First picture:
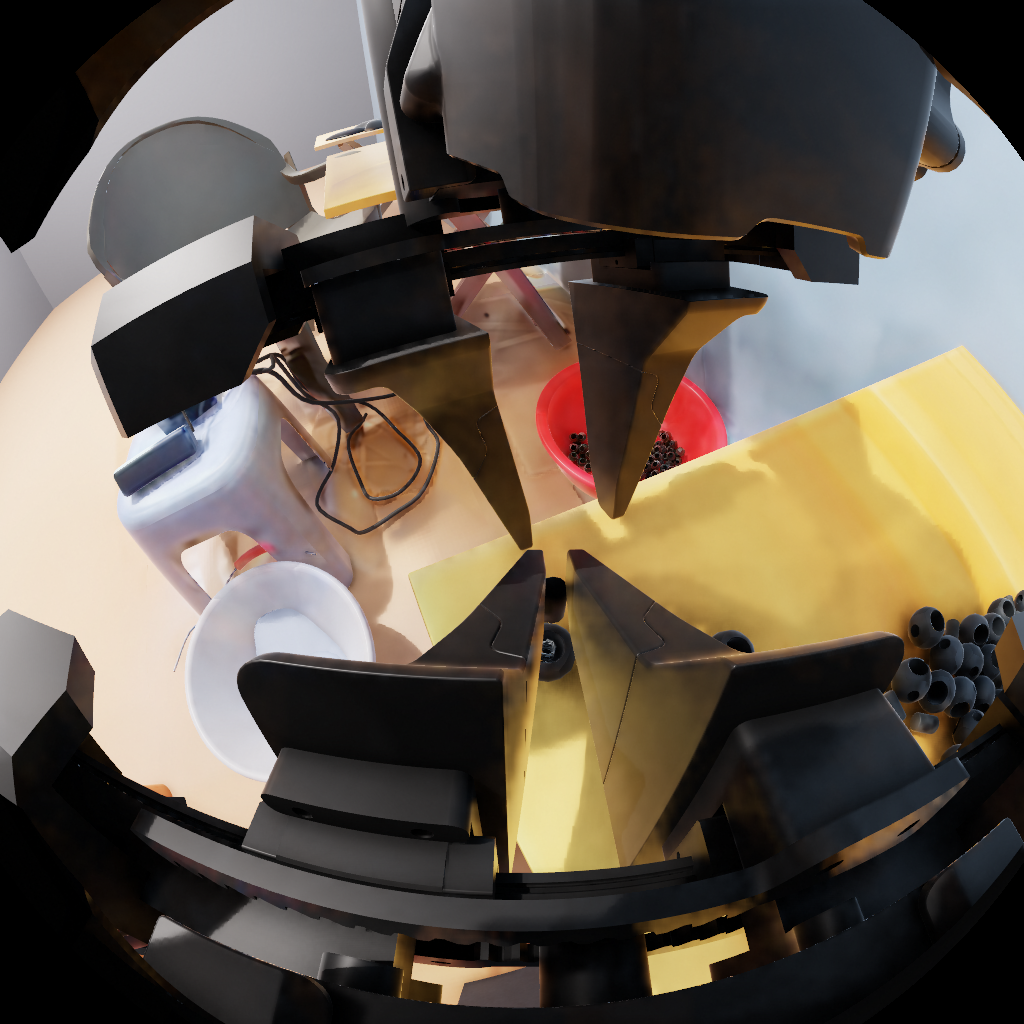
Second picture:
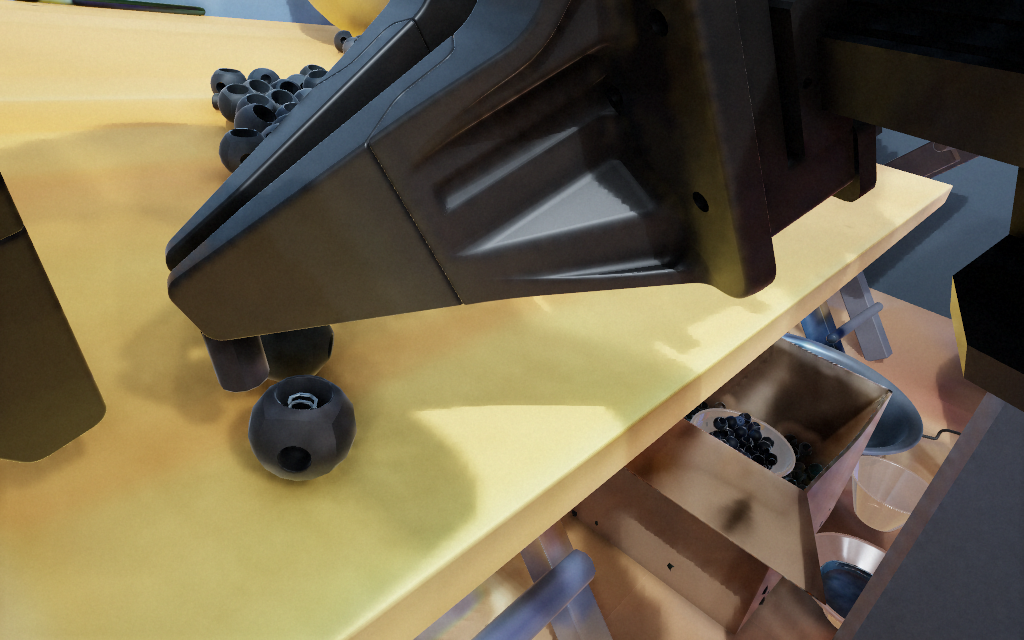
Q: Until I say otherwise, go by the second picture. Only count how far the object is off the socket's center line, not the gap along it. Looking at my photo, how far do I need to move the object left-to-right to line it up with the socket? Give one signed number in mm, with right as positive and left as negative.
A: +9 mm

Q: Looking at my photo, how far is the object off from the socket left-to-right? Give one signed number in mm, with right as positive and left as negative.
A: -9 mm

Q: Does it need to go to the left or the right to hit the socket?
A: right

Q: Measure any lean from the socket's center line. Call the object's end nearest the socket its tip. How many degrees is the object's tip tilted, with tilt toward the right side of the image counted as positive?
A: 13°
